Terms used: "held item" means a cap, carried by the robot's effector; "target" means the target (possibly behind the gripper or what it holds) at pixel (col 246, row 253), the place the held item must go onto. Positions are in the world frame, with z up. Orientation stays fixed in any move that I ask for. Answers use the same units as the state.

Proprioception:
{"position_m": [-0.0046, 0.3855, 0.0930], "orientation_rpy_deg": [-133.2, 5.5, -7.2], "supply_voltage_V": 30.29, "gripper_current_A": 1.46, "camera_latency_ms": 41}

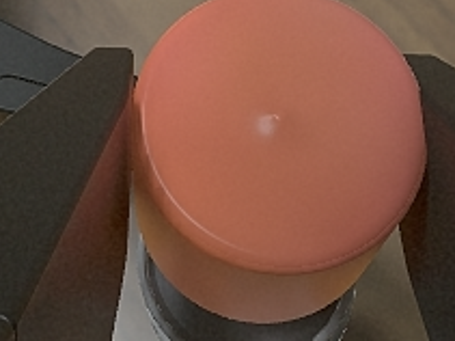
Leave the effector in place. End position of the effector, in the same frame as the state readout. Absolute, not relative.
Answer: [-0.0046, 0.3855, 0.0930]
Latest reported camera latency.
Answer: 41 ms
